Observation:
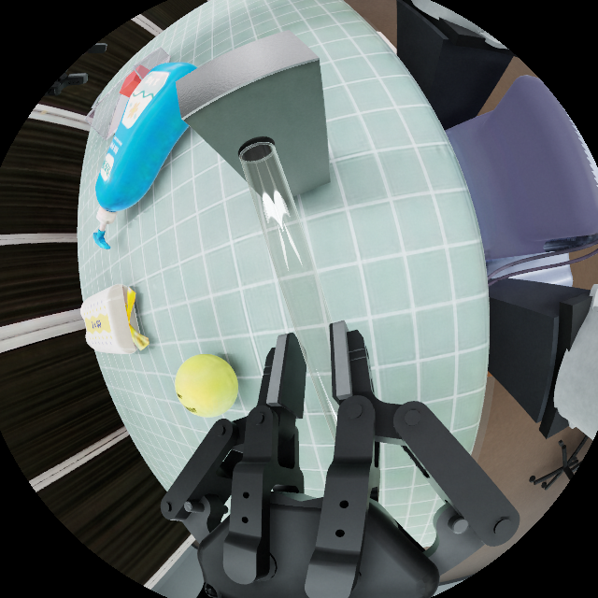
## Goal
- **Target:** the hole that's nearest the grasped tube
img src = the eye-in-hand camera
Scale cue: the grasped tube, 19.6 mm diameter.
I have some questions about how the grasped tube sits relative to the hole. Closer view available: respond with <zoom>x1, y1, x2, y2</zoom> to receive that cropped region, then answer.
<zoom>180, 90, 390, 300</zoom>
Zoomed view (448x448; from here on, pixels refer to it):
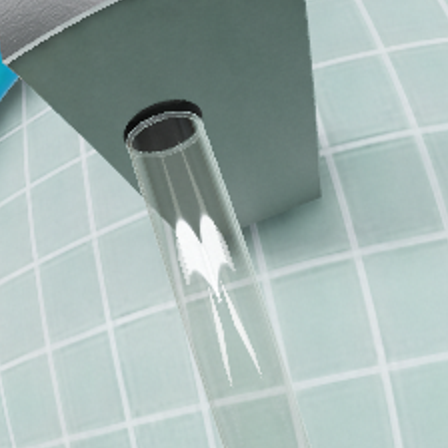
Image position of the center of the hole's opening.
x=163, y=127
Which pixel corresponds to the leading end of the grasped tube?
x=164, y=133
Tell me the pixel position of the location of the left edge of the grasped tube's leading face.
x=126, y=147
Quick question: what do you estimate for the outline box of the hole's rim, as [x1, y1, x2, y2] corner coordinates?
[123, 99, 202, 152]
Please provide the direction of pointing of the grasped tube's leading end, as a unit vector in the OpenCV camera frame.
[-0.31, -0.94, -0.12]
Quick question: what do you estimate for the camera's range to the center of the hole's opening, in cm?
13.0 cm
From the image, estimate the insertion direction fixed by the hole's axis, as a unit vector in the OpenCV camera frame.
[-0.36, -0.93, -0.03]
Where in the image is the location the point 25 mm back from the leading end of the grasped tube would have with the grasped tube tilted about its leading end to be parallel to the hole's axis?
x=196, y=212
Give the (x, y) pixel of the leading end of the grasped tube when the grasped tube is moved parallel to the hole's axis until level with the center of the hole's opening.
x=160, y=124
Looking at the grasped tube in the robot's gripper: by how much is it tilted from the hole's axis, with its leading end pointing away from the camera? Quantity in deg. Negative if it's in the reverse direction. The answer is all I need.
-5
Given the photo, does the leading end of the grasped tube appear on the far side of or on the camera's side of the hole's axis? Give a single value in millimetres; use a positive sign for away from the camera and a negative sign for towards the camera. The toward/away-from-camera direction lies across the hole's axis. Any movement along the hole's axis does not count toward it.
-1.6
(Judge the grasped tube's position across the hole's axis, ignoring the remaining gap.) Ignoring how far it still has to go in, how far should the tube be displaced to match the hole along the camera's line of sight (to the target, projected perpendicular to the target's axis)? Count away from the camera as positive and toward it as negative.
+1.6 mm
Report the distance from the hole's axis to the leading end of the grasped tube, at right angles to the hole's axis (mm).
1.6
